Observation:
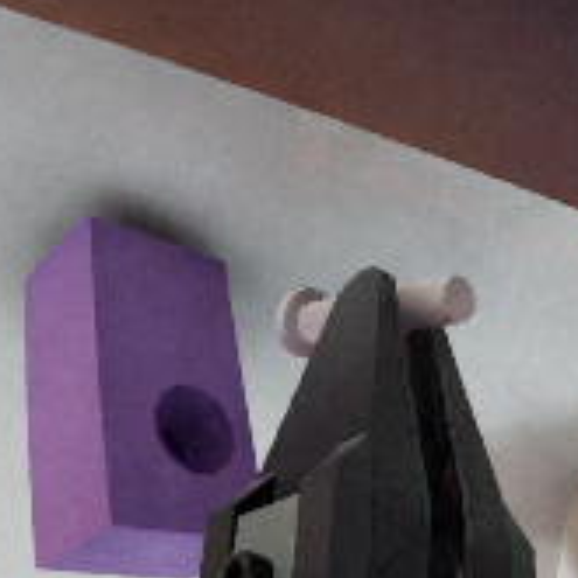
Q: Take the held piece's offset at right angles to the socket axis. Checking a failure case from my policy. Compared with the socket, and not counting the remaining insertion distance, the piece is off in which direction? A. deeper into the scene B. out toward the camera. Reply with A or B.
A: A
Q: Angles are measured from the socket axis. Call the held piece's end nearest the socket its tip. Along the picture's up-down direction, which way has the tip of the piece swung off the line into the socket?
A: Upward
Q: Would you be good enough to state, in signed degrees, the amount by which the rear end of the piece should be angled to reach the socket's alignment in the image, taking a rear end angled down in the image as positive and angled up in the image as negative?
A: -15.8°
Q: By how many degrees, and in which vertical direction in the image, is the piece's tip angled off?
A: 15.8° up
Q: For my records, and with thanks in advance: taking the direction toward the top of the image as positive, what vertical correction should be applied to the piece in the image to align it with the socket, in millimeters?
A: -4.0 mm
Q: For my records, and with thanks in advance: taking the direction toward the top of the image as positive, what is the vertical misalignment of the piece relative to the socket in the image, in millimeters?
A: +4.0 mm
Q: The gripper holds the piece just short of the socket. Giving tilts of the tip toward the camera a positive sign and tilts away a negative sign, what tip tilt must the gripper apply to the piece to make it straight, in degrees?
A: +19.6°
